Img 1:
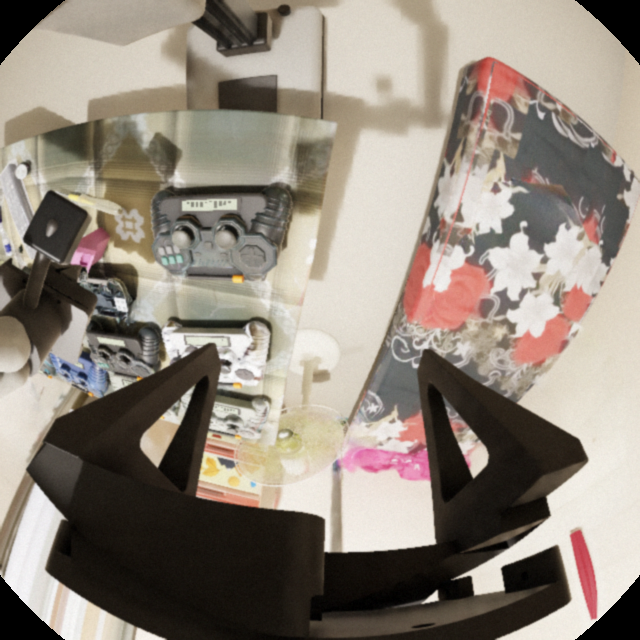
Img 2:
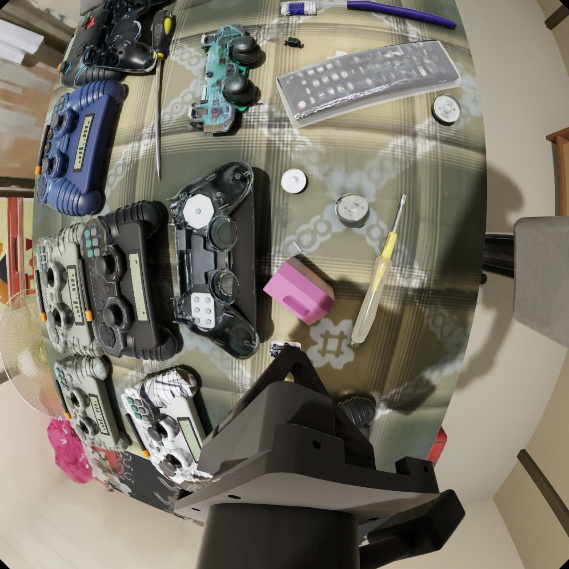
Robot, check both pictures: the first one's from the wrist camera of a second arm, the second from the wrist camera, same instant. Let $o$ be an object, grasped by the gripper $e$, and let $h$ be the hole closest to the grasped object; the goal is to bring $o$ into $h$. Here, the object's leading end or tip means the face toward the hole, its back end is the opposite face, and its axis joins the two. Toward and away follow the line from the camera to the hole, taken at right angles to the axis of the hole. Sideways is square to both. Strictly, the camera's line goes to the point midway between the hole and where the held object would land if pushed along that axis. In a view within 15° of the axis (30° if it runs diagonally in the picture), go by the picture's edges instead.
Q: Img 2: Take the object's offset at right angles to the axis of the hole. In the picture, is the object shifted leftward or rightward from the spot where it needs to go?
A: It's shifted rightward.
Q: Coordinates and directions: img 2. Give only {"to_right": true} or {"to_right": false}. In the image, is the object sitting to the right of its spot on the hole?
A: {"to_right": true}
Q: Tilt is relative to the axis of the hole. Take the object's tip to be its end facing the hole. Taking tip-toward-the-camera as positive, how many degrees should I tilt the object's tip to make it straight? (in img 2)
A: 14.7 degrees
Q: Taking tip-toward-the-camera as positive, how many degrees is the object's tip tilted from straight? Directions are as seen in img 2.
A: -14.7 degrees
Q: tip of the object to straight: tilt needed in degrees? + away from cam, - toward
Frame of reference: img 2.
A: -14.7°
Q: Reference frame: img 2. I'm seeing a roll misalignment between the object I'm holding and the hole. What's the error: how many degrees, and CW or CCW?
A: 21.3° CCW
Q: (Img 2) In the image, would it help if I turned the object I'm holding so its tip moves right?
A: Yes
